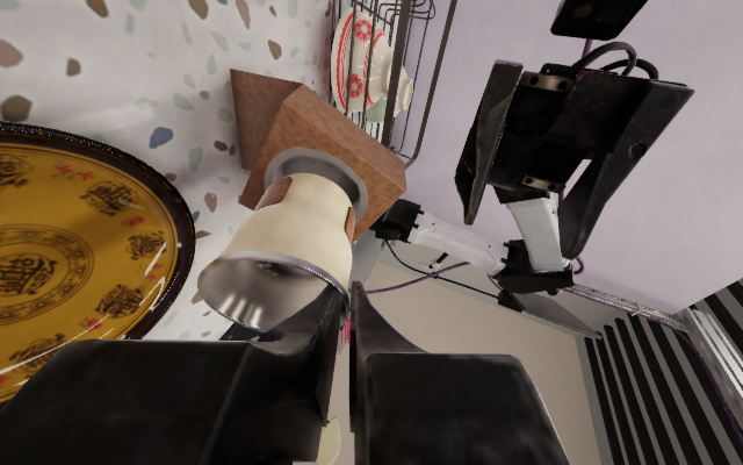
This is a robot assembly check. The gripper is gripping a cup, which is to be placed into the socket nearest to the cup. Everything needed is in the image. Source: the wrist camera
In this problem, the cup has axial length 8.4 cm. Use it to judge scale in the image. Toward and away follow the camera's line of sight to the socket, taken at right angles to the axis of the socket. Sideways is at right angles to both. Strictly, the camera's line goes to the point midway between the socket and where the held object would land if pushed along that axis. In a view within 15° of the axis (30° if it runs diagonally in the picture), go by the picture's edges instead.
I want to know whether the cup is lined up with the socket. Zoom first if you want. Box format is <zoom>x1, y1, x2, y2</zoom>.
<zoom>160, 90, 400, 330</zoom>
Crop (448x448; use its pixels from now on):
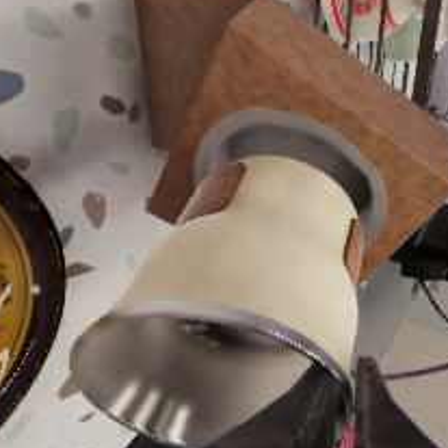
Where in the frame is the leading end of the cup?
(283, 222)
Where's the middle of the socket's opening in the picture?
(291, 198)
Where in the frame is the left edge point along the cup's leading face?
(206, 192)
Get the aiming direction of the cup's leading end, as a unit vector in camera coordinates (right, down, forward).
[0.05, -0.68, 0.73]
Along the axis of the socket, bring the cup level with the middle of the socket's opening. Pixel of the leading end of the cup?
(290, 206)
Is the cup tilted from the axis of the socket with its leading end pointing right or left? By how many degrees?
Left, 1.0°
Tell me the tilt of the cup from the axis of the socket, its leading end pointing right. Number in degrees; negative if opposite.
-1.0
